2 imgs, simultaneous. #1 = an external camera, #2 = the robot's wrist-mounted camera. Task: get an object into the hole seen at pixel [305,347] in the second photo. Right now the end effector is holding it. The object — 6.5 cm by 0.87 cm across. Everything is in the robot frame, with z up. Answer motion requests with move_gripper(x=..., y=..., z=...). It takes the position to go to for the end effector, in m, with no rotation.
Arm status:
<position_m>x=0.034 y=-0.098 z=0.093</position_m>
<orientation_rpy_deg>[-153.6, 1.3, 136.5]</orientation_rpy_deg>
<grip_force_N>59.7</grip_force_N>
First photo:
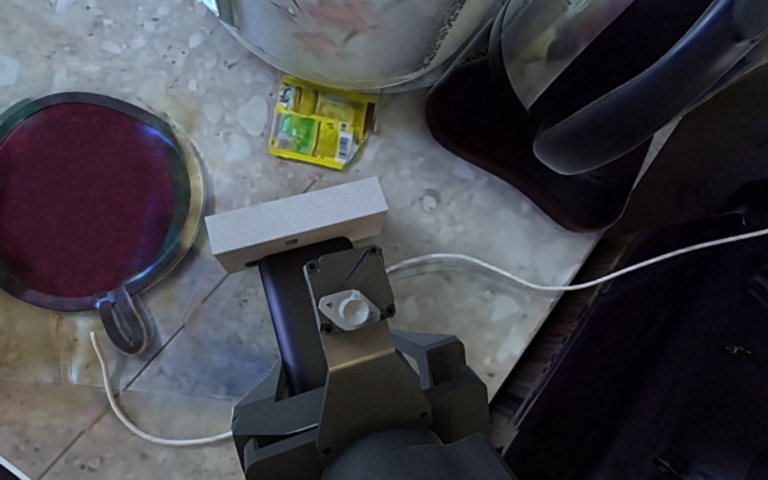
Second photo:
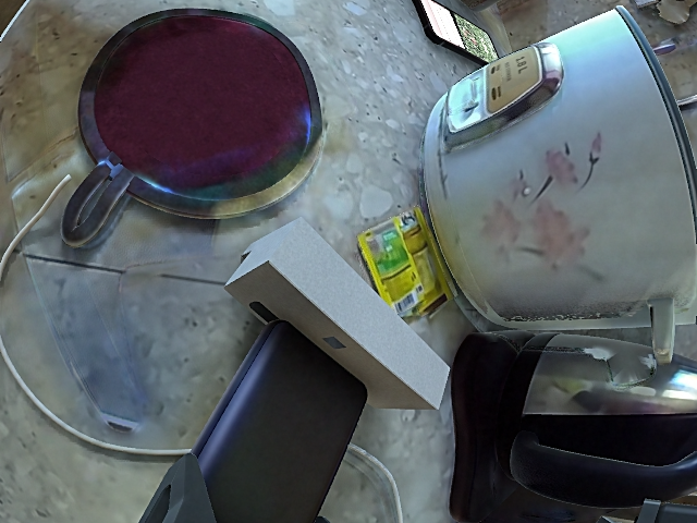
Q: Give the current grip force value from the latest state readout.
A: 59.7 N
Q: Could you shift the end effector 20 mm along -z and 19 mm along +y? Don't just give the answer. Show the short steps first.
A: Now at x=0.034 y=-0.098 z=0.093
Move by x=0.000 y=0.019 z=-0.020
x: 0.034 + 0.000 = 0.034
y: -0.098 + 0.019 = -0.079
z: 0.093 - 0.020 = 0.073
Answer: move_gripper(x=0.034, y=-0.079, z=0.073)
